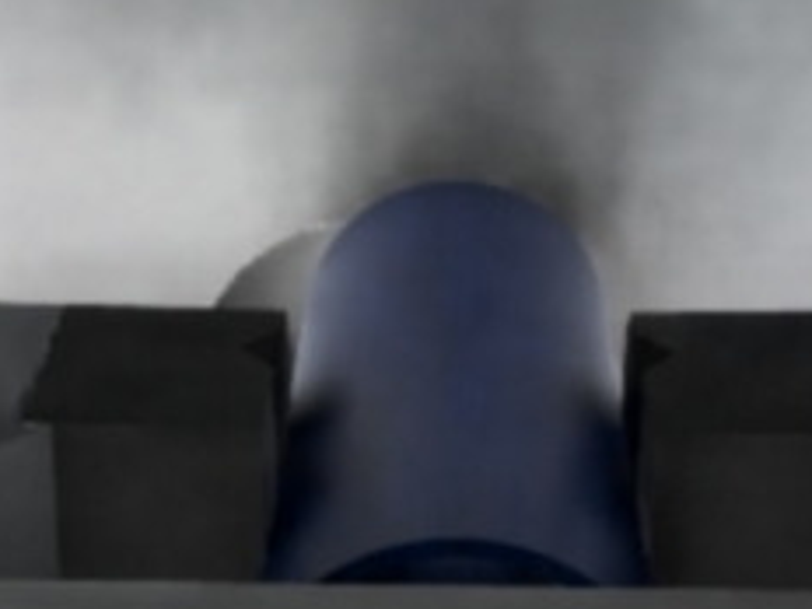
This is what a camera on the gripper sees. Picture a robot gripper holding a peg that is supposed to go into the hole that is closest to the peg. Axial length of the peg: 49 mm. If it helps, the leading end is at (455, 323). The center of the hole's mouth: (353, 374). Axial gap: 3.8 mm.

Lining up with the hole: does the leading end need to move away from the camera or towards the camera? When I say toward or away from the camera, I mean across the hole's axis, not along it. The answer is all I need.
Away
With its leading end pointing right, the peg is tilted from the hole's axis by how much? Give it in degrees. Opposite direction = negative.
7
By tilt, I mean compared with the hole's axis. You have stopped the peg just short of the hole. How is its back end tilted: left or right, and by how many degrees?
Left, 7°
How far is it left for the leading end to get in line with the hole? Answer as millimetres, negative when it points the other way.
6.2
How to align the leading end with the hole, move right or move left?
Left
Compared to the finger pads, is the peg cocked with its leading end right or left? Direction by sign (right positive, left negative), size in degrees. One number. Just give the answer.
0
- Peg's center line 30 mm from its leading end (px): (455, 542)
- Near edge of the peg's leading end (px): (407, 185)
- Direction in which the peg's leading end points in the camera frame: [0.02, -0.34, 0.94]
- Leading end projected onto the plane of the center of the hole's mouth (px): (446, 302)
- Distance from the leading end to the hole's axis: 6.5 mm
